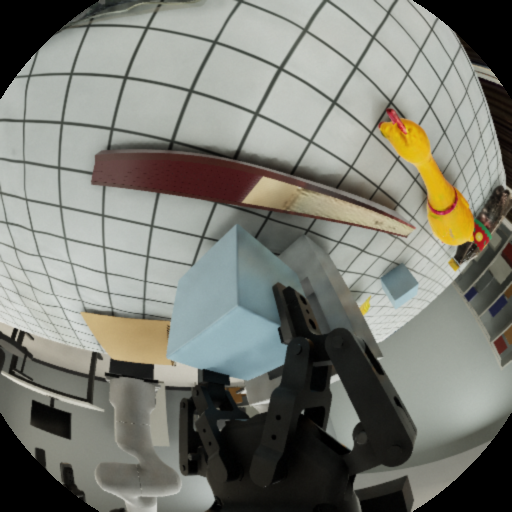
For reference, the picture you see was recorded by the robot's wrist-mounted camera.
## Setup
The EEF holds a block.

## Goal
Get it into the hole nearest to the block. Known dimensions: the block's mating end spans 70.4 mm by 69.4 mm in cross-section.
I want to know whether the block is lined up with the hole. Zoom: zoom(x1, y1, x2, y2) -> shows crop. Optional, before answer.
zoom(170, 190, 400, 420)
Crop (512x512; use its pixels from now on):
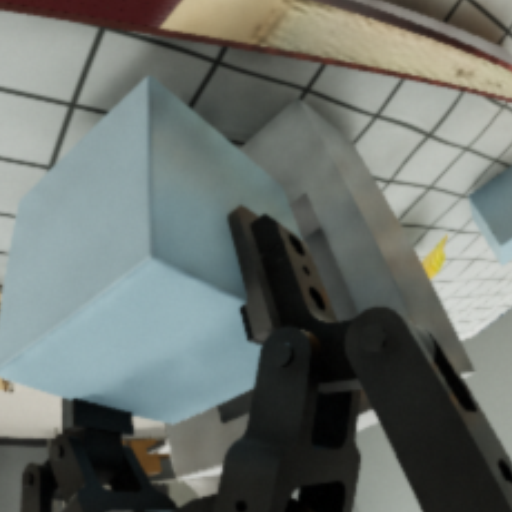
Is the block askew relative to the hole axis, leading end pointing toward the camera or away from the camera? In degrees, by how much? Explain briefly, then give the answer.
Leading end at (231, 305)
50 mm back along its center line: (122, 251)
If it were straight, that would be at (115, 275)
The difference has a component of 2.1 px away from the camera
At about 1.8 px/mm, that's 2.1 / 1.8 = 1.2 mm
Its rear end leans asin(1.2 / 50) = 1° that way, so its leading end points toward the camera
Final answer: Toward, 1°
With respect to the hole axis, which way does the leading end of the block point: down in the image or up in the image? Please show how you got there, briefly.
Leading end at (231, 305)
50 mm back along its center line: (122, 251)
If it were straight, that would be at (115, 275)
The difference has a component of 25.2 px up in the image
At about 3.36 px/mm, that's 25.2 / 3.36 = 7.5 mm
Its rear end leans asin(7.5 / 50) = 9° that way, so its leading end points down in the image
Final answer: Down
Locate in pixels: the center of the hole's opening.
(265, 311)
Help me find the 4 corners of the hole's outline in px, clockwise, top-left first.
(188, 279), (305, 191), (375, 352), (221, 424)
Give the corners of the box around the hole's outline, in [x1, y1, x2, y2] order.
[188, 191, 375, 424]
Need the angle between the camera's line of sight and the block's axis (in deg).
45°
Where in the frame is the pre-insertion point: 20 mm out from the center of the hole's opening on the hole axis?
(231, 303)
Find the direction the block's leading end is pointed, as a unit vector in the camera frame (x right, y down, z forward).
[0.69, 0.52, 0.50]
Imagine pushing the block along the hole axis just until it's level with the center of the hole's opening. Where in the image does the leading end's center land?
(265, 313)
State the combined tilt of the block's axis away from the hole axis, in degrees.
9°
